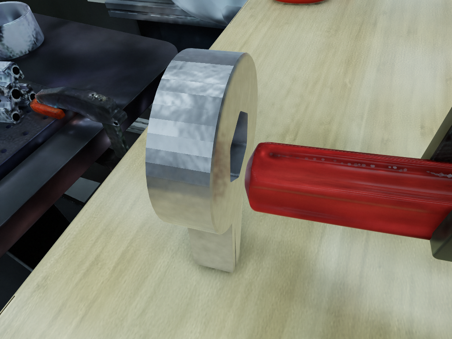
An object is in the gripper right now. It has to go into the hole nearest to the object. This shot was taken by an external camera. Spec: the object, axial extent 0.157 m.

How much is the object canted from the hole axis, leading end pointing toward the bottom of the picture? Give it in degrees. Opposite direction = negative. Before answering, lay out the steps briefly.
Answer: Leading end at [246, 173]
50 mm back along its center line: [387, 192]
If it were straight, that would be at [386, 196]
The difference has a component of 4.3 px toward the top of the picture
At about 2.87 px/mm, that's 4.3 / 2.87 = 1.5 mm
Its tail end leans asin(1.5 / 50) = 2° that way, so its leading end points toward the bottom of the picture
So: 2
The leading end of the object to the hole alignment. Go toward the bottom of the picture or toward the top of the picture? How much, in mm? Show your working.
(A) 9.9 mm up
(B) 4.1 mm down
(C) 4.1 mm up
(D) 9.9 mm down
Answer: Leading end at [246, 173], hole at [239, 146]
Gap along the axis ≈ 4.8 mm
Pushed straight in, it lands at [234, 171]
Its miss has a component of 25.4 px toward the bottom of the picture
Scale that way ≈ 2.56 px/mm
Offset = 25.4 / 2.56 = 9.9 mm
So: A
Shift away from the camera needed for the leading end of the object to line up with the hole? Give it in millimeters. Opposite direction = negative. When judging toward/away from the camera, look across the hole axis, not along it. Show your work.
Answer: Leading end at [246, 173], hole at [239, 146]
Gap along the axis ≈ 4.8 mm
Pushed straight in, it lands at [234, 171]
Its miss has a component of 1.0 px nearer to the camera
Scale that way ≈ 0.52 px/mm
Offset = 1.0 / 0.52 = 1.9 mm
So: 1.9
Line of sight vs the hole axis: 78°
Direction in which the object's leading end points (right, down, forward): [-0.96, -0.13, 0.24]
